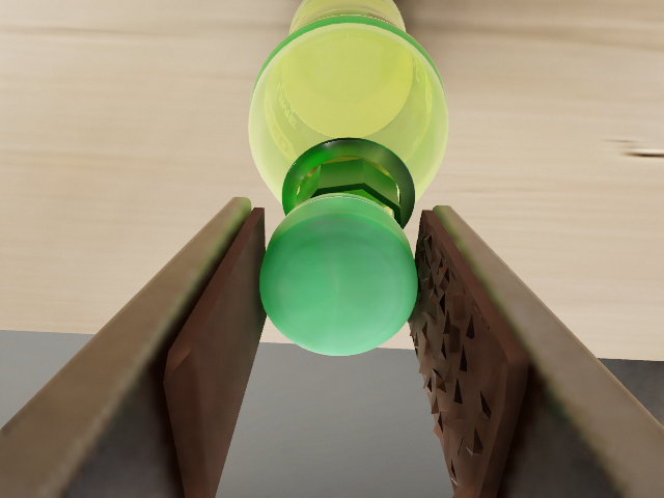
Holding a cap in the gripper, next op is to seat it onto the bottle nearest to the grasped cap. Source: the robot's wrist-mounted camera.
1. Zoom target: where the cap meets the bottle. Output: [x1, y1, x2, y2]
[230, 140, 450, 360]
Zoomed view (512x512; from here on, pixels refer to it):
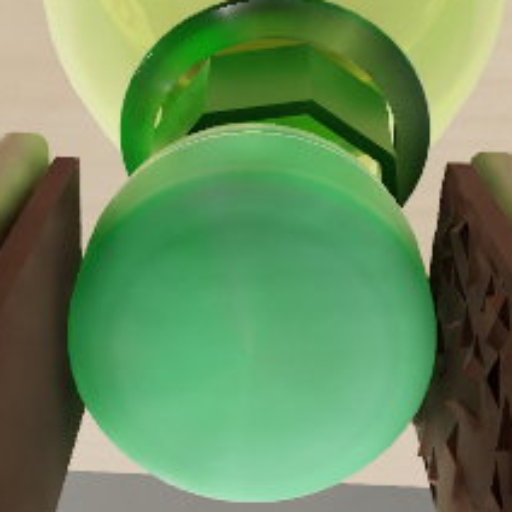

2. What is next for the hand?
Tilt the cap's tail end 13° to the far side, pivoting on its leading end. Shift the cap 2 mm right and 3 mm to the near side. Then guide it straight on.
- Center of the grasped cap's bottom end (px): (253, 276)
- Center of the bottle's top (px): (275, 214)
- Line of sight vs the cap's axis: 24°
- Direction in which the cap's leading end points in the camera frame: [0.03, -0.39, 0.92]
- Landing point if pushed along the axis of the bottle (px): (253, 243)
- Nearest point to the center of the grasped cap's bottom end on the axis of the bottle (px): (275, 247)
